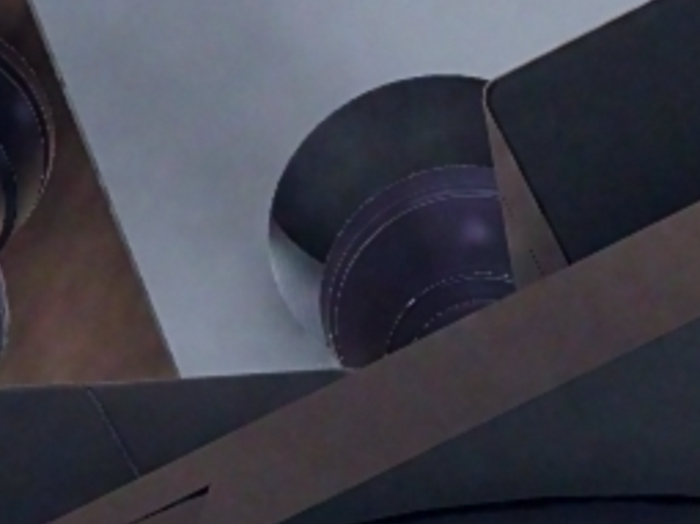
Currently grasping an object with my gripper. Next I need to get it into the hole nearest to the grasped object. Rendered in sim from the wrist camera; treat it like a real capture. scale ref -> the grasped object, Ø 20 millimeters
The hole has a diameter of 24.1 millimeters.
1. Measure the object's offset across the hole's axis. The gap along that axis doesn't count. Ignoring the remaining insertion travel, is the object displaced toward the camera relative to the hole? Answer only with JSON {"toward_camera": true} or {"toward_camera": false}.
{"toward_camera": false}

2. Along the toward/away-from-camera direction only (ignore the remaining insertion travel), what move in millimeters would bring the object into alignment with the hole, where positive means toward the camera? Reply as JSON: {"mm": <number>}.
{"mm": 4}

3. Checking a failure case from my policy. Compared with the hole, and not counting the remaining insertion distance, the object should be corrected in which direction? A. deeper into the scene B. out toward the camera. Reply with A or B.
B

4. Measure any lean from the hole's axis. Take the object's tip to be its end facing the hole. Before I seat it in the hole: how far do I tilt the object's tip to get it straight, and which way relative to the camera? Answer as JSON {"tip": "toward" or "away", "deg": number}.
{"tip": "toward", "deg": 4}

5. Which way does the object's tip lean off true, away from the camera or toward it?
Away

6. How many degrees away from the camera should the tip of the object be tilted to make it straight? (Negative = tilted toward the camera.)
-4°
